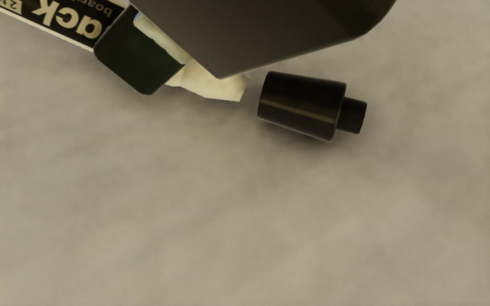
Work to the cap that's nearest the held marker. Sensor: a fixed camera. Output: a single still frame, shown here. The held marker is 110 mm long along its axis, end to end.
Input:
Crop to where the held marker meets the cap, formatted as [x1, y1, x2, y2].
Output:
[180, 40, 300, 160]
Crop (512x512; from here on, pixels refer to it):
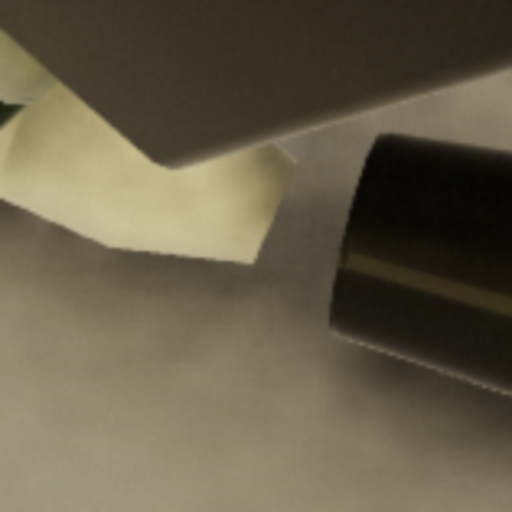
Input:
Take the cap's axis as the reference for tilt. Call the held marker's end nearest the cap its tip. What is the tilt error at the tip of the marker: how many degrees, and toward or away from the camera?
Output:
9° away from the camera
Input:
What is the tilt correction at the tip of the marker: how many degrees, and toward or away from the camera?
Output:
9° toward the camera
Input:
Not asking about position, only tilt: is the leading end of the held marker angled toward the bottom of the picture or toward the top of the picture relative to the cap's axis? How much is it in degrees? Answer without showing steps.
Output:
down, 11 degrees
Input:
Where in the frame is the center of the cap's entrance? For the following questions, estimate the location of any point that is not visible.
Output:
(362, 234)
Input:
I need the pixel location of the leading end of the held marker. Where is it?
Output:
(275, 213)
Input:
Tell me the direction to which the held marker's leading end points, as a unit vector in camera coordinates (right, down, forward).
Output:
[0.91, 0.41, 0.05]
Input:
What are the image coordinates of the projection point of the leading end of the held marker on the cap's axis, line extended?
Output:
(270, 211)
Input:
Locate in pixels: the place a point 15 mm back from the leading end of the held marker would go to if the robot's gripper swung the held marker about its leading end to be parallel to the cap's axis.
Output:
(79, 164)
